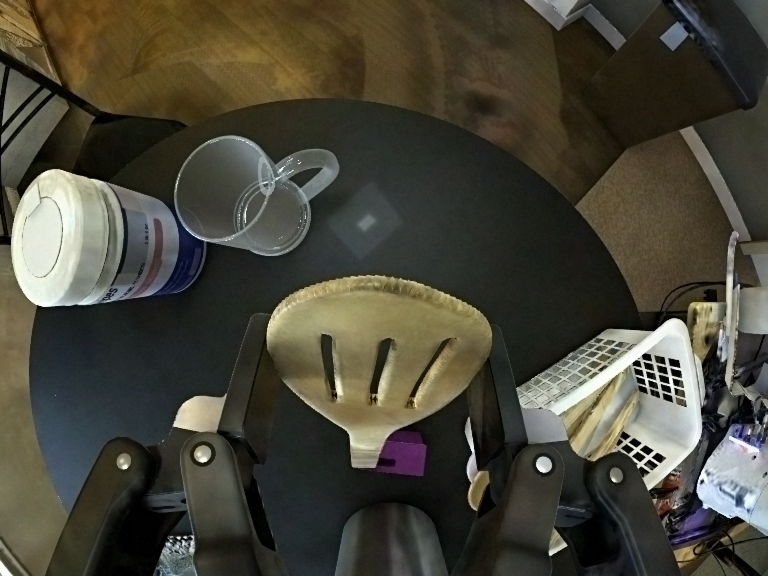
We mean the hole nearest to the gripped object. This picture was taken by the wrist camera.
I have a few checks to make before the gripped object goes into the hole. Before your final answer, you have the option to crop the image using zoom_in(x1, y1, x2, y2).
zoom_in(300, 400, 410, 510)
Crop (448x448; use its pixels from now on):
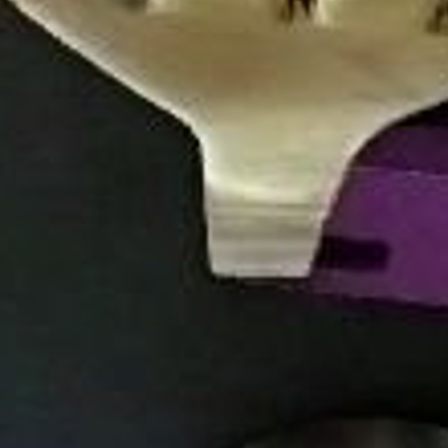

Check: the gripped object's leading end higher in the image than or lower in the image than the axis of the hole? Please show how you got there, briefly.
Leading end at x=260, y=264, hole at x=336, y=253
Gap along the axis ≈ 5.6 mm
Pushed straight in, it lands at x=262, y=262
Its miss has a component of 10.1 px down in the image
Scale that way ≈ 3.95 px/mm
Offset = 10.1 / 3.95 = 2.6 mm
=> Lower

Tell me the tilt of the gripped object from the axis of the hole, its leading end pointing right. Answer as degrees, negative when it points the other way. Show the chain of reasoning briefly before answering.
Leading end at x=260, y=264
50 mm back along its center line: x=266, y=239
If it were straight, that would be at x=239, y=282
The difference has a component of 25.5 px right
At about 4.84 px/mm, that's 25.5 / 4.84 = 5.3 mm
Its tail end leans asin(5.3 / 50) = 6° that way, so its leading end points left
=> -6

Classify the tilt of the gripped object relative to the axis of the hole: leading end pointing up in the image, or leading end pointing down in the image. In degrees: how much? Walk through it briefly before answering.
Leading end at x=260, y=264
50 mm back along its center line: x=266, y=239
If it were straight, that would be at x=239, y=282
The difference has a component of 43.5 px up in the image
At about 4.65 px/mm, that's 43.5 / 4.65 = 9.4 mm
Its tail end leans asin(9.4 / 50) = 11° that way, so its leading end points down in the image
=> Down, 11°

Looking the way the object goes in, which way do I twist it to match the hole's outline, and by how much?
Clockwise, 7°

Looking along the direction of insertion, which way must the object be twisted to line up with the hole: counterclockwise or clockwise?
clockwise

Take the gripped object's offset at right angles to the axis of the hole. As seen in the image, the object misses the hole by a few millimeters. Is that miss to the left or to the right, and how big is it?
To the left, 18.0 mm

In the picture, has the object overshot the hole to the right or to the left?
It has overshot to the left.
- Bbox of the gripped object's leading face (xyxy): [212, 250, 308, 277]
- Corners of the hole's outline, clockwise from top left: x=286, y=231, x=390, y=243, x=386, y=274, x=282, y=262
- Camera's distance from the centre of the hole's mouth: 36.4 cm
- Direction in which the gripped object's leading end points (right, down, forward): [-0.08, 0.57, 0.82]
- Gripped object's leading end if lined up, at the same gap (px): x=335, y=254
